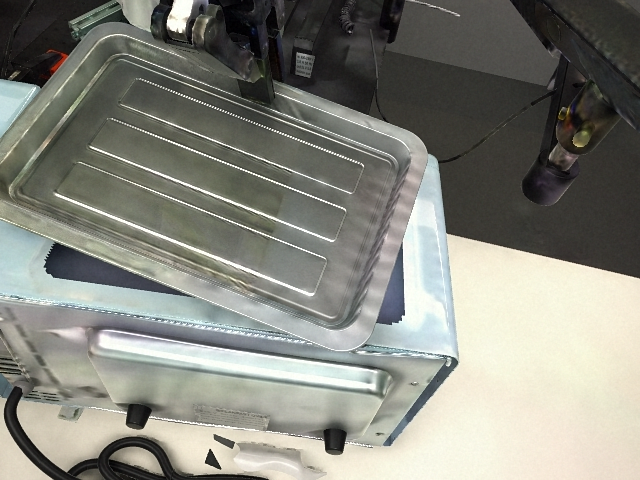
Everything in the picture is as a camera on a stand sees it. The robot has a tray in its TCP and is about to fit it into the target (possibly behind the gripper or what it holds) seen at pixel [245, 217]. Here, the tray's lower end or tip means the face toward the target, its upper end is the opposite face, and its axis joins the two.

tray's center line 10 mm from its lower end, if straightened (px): [217, 165]
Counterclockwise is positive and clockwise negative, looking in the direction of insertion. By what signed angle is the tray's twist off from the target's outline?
-13.7°
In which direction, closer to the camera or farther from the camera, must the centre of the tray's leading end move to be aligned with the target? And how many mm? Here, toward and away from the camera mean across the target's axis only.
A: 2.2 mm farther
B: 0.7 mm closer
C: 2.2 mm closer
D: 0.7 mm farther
A
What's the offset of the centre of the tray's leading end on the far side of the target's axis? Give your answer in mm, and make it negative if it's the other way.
-2.2
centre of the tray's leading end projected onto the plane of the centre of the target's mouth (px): [218, 219]
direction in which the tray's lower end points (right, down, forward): [-0.13, 0.42, 0.90]
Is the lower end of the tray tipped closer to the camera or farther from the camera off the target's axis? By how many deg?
12.9 degrees farther
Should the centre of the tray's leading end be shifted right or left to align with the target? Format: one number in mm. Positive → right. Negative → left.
17.4
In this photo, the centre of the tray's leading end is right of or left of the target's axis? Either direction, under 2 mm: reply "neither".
left
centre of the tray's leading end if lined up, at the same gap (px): [246, 176]
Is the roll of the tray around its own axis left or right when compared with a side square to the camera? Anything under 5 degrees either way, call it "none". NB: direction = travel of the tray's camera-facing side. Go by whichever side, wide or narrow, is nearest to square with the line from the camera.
left
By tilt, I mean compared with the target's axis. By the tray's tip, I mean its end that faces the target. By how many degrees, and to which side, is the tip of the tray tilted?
1.5° to the right
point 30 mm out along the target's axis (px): [246, 186]
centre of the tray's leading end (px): [217, 177]
